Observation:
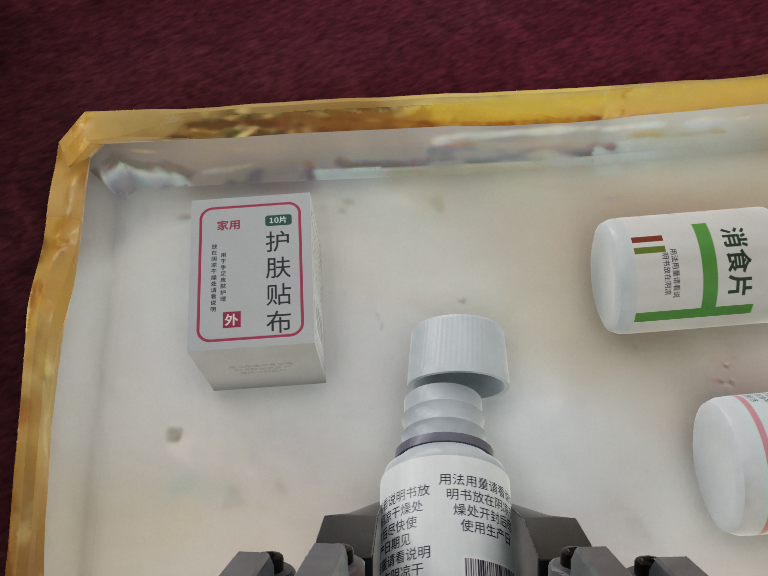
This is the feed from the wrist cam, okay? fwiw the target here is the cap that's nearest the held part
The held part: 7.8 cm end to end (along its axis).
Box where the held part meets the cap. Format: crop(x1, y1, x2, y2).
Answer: crop(290, 226, 640, 576)
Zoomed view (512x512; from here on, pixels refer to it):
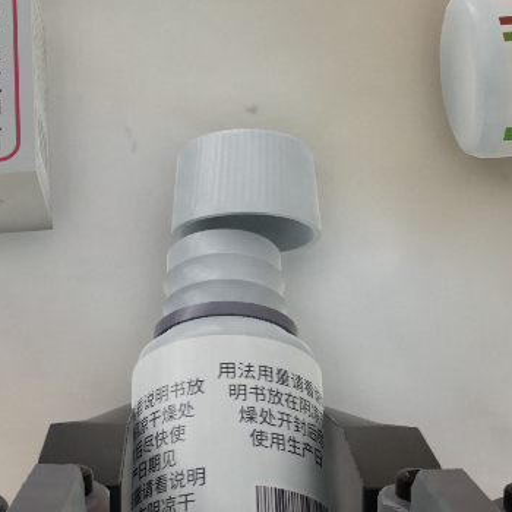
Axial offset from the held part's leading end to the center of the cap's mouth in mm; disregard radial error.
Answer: 4.6 mm
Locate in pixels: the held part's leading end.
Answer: (223, 259)
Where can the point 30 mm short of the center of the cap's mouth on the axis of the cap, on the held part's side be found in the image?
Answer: (249, 395)
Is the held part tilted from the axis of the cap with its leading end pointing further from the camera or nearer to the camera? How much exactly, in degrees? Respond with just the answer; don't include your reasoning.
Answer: 14 degrees further
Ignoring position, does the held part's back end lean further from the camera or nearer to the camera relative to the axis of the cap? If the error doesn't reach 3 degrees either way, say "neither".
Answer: nearer
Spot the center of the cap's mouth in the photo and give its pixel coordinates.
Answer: (246, 235)
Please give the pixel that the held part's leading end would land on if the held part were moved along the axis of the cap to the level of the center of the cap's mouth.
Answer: (223, 235)
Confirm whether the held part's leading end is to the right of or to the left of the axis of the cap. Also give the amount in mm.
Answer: 4.4 mm left
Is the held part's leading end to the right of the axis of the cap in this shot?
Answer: no
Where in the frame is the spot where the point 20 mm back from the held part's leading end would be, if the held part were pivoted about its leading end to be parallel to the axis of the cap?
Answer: (224, 365)
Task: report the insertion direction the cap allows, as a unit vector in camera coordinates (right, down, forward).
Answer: [0.02, -0.91, 0.41]
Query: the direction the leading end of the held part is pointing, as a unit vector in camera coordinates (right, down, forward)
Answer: [0.02, -0.79, 0.62]
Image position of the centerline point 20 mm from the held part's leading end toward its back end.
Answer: (225, 356)
